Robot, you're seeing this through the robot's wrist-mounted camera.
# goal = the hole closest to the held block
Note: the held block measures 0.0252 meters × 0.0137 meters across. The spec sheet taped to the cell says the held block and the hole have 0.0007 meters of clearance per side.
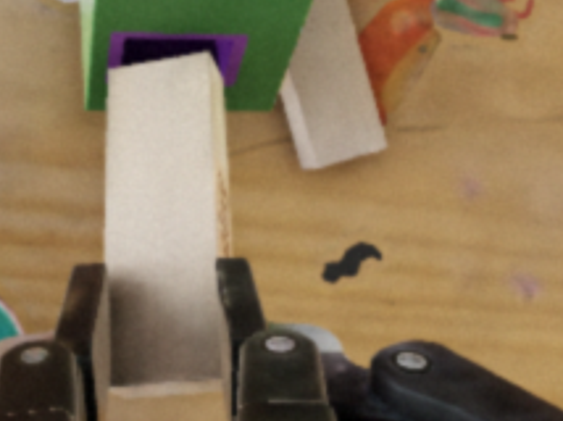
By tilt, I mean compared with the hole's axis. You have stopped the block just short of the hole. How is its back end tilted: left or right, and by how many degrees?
Left, 5°

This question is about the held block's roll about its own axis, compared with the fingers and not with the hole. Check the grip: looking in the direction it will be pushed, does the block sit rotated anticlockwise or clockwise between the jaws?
It sits rotated anticlockwise between the jaws.

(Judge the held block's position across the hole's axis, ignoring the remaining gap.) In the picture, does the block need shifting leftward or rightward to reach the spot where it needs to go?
It needs shifting rightward.

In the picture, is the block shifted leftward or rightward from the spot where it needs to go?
It's shifted leftward.

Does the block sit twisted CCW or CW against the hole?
It sits twisted 25° CCW.

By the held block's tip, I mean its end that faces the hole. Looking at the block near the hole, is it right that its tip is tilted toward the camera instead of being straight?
Yes
